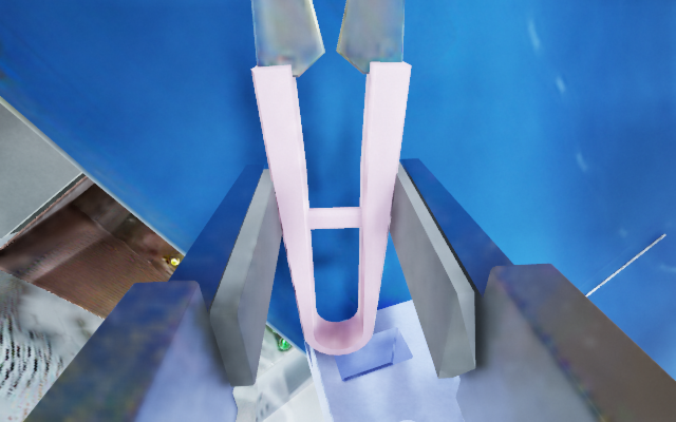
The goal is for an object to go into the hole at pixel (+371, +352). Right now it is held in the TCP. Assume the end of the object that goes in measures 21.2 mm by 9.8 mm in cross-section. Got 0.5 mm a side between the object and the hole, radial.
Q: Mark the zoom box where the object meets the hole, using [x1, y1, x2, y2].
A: [180, 52, 550, 422]
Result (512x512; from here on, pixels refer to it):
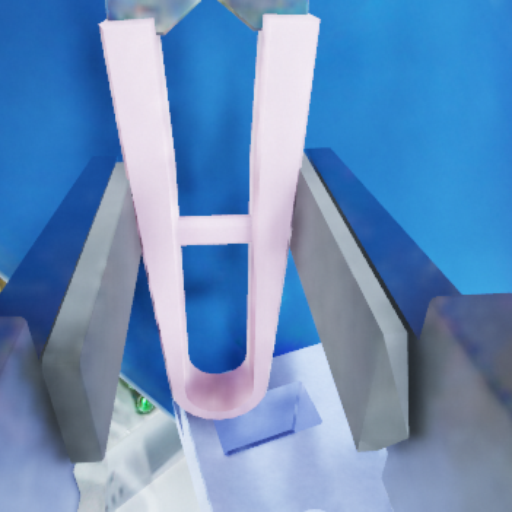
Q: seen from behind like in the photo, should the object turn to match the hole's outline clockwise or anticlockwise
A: anticlockwise
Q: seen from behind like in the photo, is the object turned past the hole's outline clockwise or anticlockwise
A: clockwise
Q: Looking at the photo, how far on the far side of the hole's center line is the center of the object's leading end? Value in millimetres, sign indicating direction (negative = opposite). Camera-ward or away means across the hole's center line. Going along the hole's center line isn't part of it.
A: 1.6
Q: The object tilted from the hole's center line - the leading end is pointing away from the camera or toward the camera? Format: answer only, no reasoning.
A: toward
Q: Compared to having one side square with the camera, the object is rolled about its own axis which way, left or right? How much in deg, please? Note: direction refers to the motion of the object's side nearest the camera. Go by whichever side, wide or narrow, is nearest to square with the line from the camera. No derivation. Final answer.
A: right, 1°
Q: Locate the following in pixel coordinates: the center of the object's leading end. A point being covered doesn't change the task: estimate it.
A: (219, 401)
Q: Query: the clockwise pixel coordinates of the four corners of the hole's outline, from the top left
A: (209, 409), (301, 380), (323, 423), (225, 457)
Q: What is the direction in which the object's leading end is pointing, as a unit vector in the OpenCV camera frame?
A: [0.02, 0.87, 0.50]
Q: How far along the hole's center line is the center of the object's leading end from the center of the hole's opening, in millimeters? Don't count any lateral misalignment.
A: 2.4 mm
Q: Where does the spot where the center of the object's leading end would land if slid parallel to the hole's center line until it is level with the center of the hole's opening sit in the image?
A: (219, 407)
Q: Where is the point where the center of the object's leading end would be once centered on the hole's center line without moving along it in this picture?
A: (266, 410)
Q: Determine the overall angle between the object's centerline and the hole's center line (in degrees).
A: 9°
